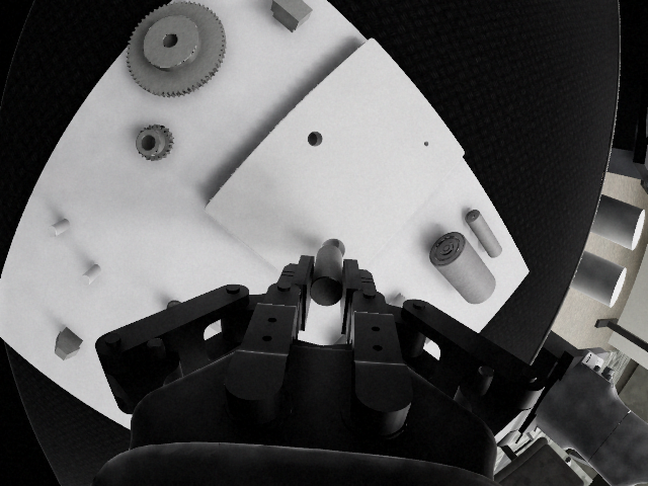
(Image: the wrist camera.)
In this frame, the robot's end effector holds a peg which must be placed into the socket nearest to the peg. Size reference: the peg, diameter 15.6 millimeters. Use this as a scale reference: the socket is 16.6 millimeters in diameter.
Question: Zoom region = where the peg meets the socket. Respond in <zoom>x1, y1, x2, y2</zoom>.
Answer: <zoom>260, 190, 390, 320</zoom>
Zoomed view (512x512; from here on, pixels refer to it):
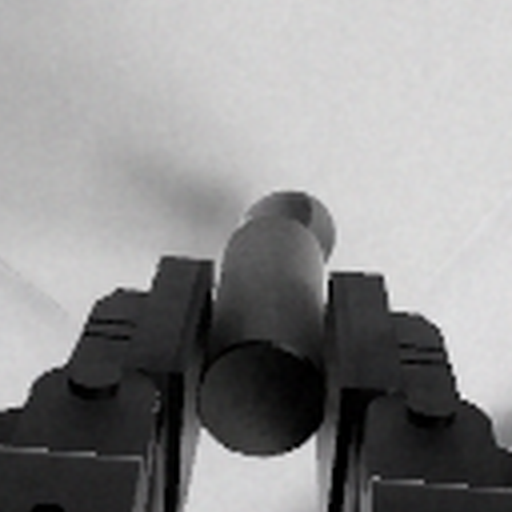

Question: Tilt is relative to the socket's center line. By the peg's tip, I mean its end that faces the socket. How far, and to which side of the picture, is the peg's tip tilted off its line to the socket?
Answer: 16° to the right

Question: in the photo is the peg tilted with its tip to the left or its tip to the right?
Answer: right
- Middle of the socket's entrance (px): (286, 239)
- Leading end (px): (273, 262)
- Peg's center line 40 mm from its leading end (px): (263, 370)
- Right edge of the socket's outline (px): (335, 235)
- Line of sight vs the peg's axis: 20°
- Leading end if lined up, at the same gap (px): (304, 262)
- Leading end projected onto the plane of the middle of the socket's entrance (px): (256, 239)
